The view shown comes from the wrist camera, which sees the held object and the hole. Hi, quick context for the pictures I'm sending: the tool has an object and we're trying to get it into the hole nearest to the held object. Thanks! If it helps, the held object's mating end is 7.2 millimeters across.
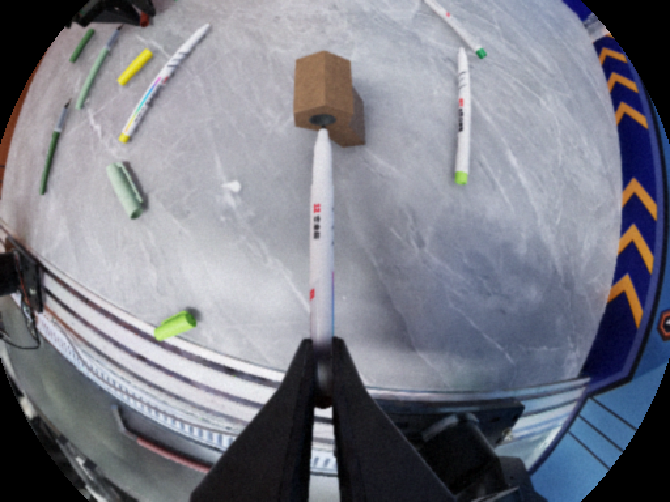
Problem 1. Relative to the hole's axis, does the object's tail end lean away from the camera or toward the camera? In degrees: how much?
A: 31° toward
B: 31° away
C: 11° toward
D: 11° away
C
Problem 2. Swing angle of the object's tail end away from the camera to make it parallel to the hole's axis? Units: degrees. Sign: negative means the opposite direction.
11
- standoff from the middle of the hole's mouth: 1.4 mm
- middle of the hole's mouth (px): (322, 120)
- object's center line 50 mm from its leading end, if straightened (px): (325, 224)
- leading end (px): (323, 124)
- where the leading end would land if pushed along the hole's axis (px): (323, 122)
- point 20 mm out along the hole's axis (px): (323, 158)
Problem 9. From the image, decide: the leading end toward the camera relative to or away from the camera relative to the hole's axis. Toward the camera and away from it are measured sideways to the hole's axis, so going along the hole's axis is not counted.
away
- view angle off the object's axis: 55°
